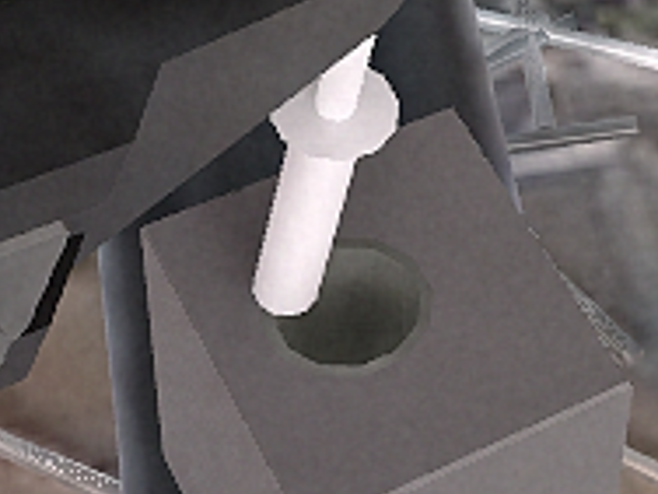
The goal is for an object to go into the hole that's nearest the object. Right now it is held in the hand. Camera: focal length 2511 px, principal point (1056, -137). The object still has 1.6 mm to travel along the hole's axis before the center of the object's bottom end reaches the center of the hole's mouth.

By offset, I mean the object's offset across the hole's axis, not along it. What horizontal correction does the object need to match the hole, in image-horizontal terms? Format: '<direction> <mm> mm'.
right 4.6 mm
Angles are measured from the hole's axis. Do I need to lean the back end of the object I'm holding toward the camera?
No.
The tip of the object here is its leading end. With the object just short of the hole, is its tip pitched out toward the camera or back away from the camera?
Back away from the camera
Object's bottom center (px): (285, 288)
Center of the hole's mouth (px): (347, 305)
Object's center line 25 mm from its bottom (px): (335, 99)
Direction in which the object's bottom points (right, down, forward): [-0.35, 0.65, 0.68]
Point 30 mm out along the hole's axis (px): (346, 62)
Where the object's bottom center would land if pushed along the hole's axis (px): (285, 300)
